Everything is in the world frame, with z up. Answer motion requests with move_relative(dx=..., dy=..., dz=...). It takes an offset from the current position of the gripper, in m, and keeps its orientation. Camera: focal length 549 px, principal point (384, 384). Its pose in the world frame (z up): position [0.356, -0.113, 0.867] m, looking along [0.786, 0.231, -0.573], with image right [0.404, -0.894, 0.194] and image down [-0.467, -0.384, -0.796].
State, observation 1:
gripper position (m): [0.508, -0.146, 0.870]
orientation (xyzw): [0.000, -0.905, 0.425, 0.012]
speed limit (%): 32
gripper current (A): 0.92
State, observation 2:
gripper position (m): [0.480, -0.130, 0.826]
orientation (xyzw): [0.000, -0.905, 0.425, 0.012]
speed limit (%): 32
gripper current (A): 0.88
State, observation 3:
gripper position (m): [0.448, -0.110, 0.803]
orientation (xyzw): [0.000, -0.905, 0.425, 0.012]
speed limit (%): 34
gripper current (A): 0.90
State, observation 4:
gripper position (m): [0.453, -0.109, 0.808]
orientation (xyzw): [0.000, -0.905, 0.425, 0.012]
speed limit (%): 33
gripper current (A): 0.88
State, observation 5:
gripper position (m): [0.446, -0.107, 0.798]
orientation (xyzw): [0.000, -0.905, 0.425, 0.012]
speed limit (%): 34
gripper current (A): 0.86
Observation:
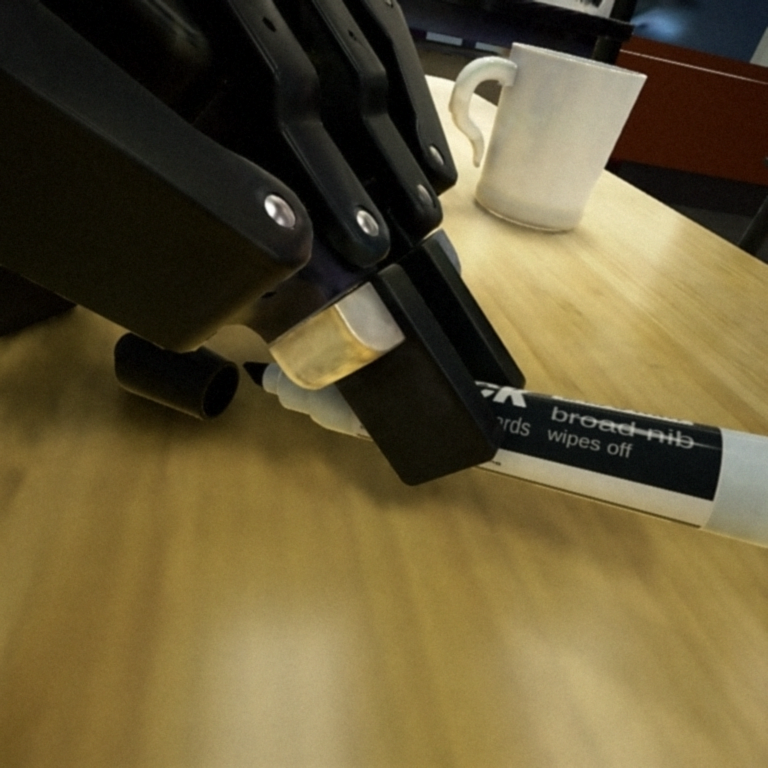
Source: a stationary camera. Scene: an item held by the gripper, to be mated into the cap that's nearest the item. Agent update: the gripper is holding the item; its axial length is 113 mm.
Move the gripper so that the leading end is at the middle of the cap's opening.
move_relative(dx=-0.003, dy=0.005, dz=-0.007)
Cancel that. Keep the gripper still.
move_relative(dx=0.000, dy=0.000, dz=0.000)
